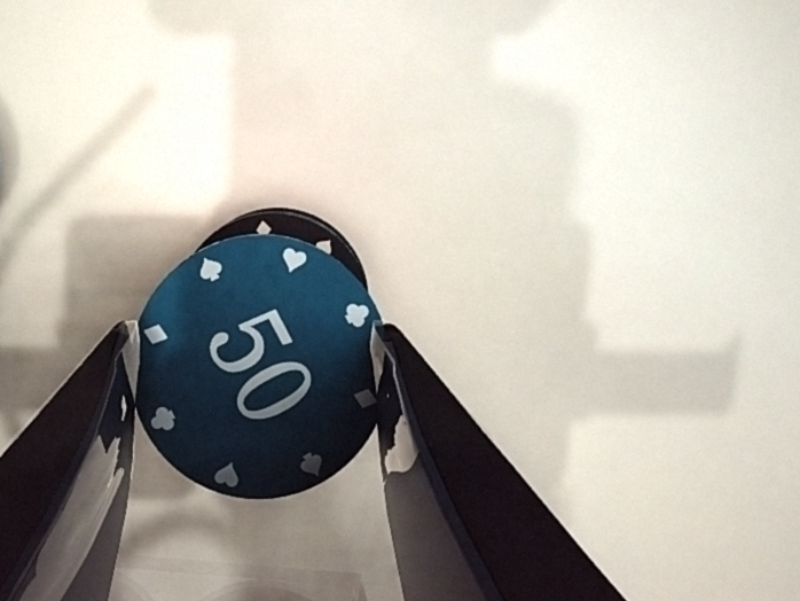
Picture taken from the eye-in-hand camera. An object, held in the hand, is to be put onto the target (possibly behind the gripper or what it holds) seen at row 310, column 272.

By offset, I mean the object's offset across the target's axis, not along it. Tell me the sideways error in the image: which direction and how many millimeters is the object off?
Left, 2 mm
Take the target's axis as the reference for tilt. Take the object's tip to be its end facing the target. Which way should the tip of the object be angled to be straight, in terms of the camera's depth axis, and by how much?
Toward the camera, 6°
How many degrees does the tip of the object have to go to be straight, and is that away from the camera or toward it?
6°, toward the camera
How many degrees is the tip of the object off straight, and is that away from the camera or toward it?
6°, away from the camera
